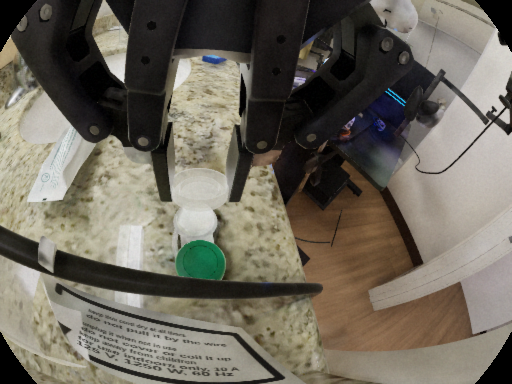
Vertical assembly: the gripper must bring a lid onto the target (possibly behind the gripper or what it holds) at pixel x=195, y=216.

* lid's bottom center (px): (199, 193)
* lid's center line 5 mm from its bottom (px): (200, 185)
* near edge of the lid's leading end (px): (199, 211)
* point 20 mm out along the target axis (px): (195, 200)
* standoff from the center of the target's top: 34.5 mm
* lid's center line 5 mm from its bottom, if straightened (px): (200, 187)
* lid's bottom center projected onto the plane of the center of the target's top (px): (199, 222)
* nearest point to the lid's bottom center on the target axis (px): (195, 185)

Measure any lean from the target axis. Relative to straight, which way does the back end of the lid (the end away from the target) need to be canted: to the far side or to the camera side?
Camera side

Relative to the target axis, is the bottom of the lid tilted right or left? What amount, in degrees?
0°

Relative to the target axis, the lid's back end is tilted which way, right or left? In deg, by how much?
0°

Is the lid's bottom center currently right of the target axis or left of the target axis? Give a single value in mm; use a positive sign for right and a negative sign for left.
2.5

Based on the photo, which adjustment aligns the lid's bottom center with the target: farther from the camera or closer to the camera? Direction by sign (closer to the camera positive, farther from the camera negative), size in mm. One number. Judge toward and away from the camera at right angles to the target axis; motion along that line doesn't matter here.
-5.0

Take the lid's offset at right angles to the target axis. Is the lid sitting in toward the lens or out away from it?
in
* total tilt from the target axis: 20°
